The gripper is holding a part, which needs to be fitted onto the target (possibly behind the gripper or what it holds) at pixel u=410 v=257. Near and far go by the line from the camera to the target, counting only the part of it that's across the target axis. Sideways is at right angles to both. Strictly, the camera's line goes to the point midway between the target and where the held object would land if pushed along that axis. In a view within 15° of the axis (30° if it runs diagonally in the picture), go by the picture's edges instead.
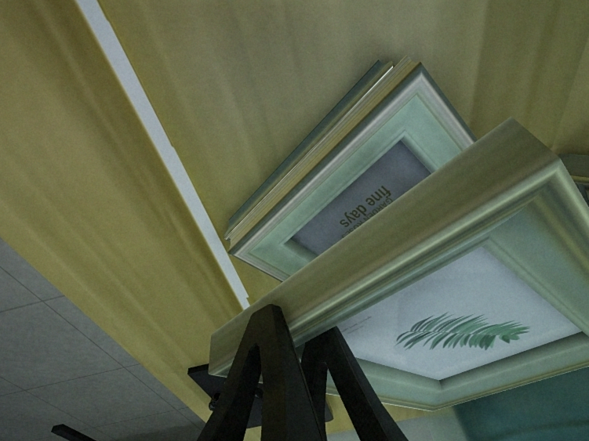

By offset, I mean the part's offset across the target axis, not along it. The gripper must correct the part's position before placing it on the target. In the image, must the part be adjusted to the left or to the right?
To the right
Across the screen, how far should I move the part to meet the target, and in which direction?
1.6 mm to the right
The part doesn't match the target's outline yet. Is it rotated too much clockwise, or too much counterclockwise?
It's rotated too much counterclockwise.
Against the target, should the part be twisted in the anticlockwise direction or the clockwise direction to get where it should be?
clockwise
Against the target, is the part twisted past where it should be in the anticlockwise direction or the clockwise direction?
anticlockwise
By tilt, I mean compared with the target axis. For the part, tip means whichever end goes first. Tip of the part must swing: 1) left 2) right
1
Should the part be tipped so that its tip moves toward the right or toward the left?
Its tip should move toward the left.
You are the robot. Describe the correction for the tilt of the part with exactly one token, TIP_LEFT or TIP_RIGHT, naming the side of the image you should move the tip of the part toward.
TIP_LEFT
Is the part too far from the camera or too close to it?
Too close to the camera, by 5.8 mm.
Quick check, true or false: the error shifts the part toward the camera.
True
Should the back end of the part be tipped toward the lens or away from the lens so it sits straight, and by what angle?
Toward the lens, 7°
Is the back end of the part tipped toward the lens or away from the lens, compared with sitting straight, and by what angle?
Away from the lens, 7°
